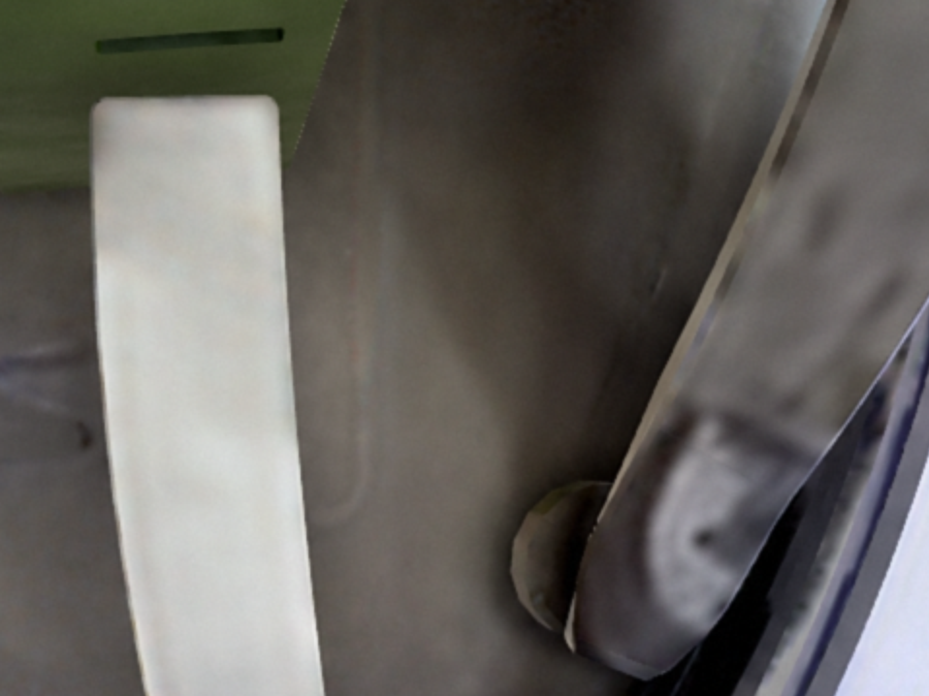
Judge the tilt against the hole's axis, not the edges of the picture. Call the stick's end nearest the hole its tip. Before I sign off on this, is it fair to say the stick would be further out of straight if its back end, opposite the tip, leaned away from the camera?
Yes

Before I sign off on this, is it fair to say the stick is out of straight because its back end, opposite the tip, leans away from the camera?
Yes

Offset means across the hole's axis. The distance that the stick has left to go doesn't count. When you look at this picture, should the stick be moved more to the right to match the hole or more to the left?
right

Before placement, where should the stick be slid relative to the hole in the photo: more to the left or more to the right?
It should be slid more to the right.

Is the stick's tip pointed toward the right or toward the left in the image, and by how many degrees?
Toward the right, 2°

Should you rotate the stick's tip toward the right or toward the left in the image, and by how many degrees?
Toward the left, 2°
